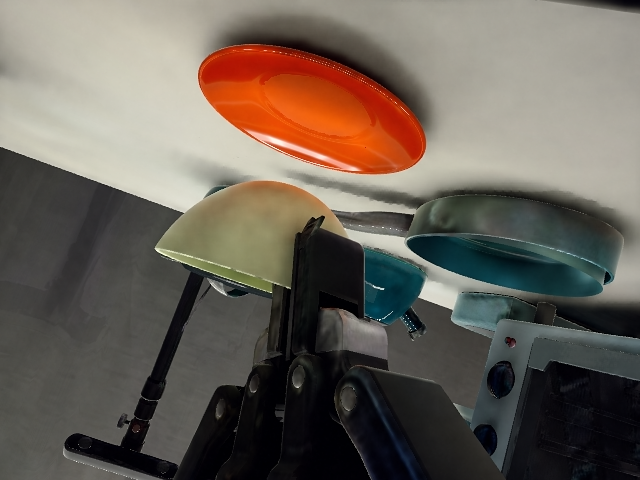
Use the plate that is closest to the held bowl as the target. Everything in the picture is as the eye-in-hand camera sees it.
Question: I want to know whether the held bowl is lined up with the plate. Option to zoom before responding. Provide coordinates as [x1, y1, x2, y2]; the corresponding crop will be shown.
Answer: [160, 0, 540, 380]
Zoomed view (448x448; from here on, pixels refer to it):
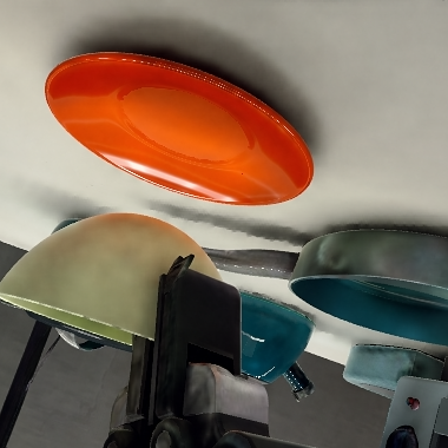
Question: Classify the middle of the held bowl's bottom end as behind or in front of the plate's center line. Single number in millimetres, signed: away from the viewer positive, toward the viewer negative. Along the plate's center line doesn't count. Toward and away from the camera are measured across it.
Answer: -5.0
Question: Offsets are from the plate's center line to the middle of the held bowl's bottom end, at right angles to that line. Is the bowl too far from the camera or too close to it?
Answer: Too close to the camera, by 5.0 mm.
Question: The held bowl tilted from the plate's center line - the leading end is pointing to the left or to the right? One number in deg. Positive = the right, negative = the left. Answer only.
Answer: -1
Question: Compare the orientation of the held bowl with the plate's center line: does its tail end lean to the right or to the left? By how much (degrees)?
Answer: Right, 1°
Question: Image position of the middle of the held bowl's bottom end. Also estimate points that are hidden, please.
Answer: (156, 225)
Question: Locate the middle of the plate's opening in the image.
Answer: (181, 148)
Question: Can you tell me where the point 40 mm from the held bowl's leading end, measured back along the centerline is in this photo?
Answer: (118, 335)
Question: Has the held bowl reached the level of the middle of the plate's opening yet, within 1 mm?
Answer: No
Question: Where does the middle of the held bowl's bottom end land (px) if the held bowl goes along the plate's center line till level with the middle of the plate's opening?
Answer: (185, 143)
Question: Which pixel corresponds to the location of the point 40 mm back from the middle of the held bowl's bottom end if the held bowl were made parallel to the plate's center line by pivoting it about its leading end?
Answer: (116, 334)
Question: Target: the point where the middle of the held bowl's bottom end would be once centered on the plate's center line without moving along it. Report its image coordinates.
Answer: (152, 228)
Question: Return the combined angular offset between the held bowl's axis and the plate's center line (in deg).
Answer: 2°
